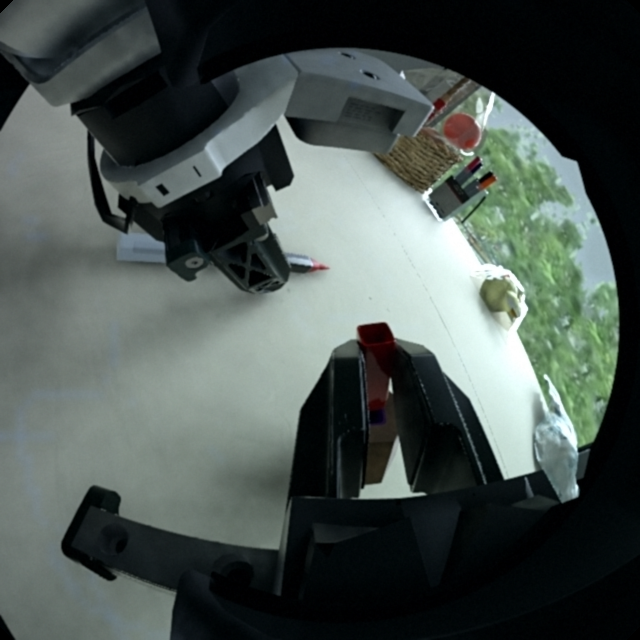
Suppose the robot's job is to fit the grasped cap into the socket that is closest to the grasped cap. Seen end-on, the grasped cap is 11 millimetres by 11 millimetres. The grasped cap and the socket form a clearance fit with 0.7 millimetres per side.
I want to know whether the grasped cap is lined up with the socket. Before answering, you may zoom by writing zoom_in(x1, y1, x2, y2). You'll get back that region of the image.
zoom_in(270, 270, 430, 430)
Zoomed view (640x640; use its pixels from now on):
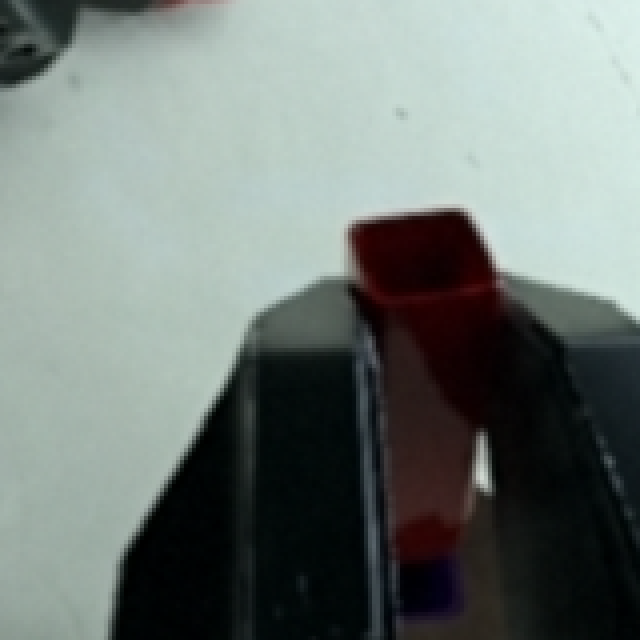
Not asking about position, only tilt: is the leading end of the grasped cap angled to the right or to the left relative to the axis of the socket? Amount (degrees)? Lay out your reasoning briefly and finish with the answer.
Leading end at (401, 526)
30 mm back along its center line: (419, 300)
If it were straight, that would be at (434, 285)
The difference has a component of 12.9 px to the left
At about 12.12 px/mm, that's 12.9 / 12.12 = 1.1 mm
Its rear end leans asin(1.1 / 30) = 2° that way, so its leading end points to the right
So: 2 degrees right
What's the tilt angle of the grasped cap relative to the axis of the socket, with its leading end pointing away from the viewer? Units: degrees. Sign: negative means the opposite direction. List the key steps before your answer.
If it were straight, the grasped cap would be seen about 42° from end-on
It's seen about 38° from end-on
Its rear end leans 42 - 38 = 4° toward the viewer, so its leading end points away from the viewer
So: 4
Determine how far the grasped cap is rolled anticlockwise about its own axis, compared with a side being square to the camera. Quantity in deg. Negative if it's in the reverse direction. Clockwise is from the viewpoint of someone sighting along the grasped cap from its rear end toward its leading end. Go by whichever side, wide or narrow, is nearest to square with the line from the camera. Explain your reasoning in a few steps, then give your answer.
Across its leading end, its midline runs from (351, 534) to (450, 517)
Square to the camera, that would run from (350, 522) to (452, 529)
So it's rolled about 18° anticlockwise
So: 18
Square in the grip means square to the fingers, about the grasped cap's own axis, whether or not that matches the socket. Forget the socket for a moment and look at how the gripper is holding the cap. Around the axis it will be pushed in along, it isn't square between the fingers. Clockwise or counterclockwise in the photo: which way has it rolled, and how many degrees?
counterclockwise, 9 degrees
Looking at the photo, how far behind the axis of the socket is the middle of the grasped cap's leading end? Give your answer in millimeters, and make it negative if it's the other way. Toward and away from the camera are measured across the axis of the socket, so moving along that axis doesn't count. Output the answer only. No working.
-0.2
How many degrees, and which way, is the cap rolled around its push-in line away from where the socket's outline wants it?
7° counterclockwise.
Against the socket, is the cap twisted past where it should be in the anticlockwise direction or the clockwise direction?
anticlockwise
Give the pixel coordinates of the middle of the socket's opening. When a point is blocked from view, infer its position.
(389, 566)
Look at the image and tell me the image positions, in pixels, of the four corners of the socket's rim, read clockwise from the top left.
(324, 523), (440, 519), (457, 611), (333, 616)
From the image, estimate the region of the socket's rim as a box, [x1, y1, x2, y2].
[324, 519, 457, 616]
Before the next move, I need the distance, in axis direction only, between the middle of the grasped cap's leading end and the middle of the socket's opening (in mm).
6.7
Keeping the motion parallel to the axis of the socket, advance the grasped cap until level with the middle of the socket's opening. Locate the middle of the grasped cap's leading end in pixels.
(394, 568)
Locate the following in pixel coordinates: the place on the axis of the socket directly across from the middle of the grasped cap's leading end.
(395, 524)
